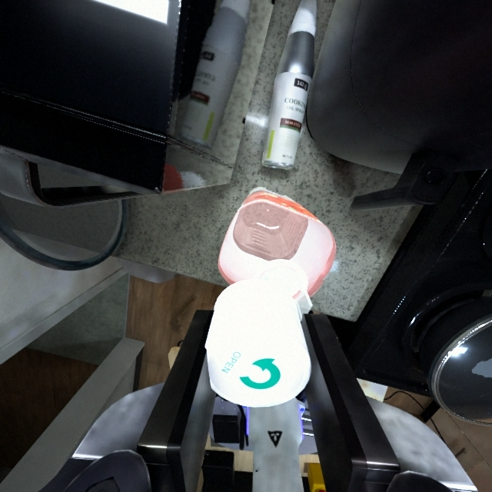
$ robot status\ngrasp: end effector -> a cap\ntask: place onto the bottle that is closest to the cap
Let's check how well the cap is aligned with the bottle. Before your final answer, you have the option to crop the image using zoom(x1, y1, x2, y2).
zoom(140, 190, 350, 400)
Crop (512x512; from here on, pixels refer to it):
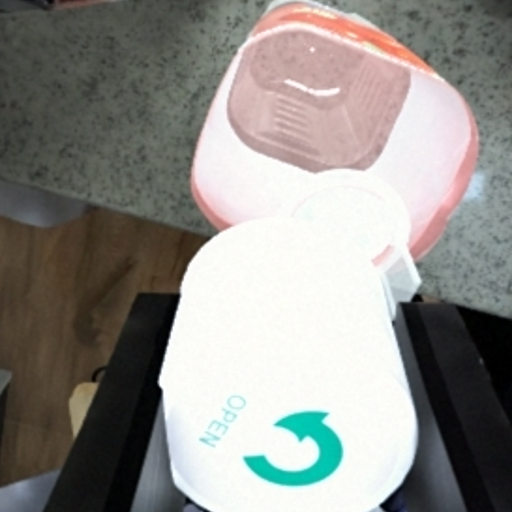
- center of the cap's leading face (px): (281, 304)
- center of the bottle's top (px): (358, 281)
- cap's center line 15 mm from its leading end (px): (279, 384)
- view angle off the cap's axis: 39 degrees
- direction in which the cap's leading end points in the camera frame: [0.06, -0.33, 0.94]
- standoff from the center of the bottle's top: 22.3 mm
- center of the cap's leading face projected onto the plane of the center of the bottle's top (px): (283, 229)
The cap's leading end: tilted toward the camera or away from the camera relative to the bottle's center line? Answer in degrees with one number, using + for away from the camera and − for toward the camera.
0
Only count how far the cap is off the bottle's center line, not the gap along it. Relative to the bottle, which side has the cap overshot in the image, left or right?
Left
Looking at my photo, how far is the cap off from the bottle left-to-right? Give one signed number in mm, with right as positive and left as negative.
-13.8 mm
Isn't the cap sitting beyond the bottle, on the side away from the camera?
No
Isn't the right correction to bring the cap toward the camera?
No
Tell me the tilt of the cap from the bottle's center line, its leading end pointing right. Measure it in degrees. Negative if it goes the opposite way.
0
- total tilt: 0 degrees
